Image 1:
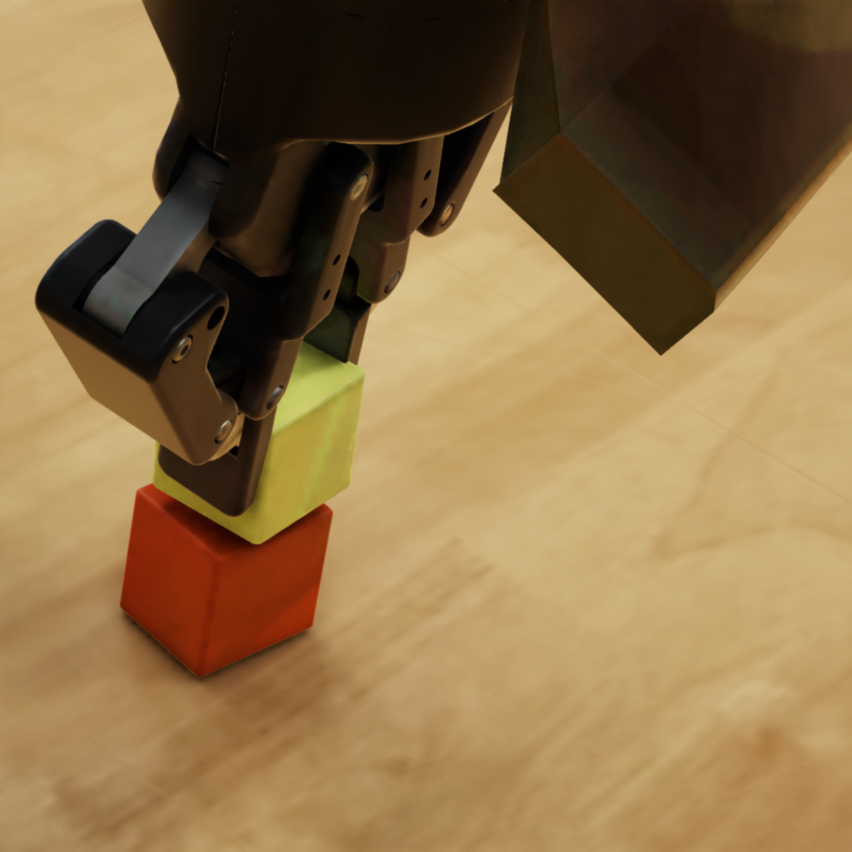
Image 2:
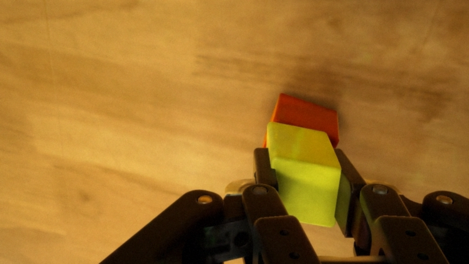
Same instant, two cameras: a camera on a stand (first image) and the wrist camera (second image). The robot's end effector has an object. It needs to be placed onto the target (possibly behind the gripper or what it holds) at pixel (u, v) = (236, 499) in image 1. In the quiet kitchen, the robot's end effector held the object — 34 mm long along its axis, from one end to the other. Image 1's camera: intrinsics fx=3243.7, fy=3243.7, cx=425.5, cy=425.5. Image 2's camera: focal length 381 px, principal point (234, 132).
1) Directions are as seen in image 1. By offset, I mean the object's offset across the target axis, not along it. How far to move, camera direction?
0.7 mm away from the camera.
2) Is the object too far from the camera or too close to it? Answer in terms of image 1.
Too close to the camera, by 0.7 mm.
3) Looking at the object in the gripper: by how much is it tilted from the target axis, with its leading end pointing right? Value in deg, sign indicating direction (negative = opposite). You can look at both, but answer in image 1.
3
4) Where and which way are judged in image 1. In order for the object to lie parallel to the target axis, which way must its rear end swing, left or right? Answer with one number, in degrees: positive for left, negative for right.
-3
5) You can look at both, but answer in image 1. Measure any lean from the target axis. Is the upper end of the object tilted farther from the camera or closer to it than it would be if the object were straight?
closer
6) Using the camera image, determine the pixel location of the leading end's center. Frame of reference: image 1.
(251, 484)
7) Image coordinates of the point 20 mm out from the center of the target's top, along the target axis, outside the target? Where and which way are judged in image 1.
(248, 423)
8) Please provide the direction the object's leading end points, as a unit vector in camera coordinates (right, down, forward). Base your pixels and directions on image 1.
[-0.11, 0.69, 0.72]
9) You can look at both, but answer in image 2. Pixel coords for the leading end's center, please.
(295, 153)
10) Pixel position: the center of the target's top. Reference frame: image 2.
(296, 152)
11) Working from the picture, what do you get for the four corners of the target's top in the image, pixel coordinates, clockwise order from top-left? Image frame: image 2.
(274, 117), (340, 140), (317, 185), (256, 164)
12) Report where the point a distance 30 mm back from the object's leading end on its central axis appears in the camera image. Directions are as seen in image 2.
(304, 188)
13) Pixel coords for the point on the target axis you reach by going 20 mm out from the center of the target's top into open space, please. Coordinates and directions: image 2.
(294, 175)
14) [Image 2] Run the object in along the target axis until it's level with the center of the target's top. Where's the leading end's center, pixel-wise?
(295, 147)
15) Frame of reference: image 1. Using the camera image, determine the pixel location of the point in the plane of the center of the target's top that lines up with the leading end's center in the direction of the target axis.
(248, 503)
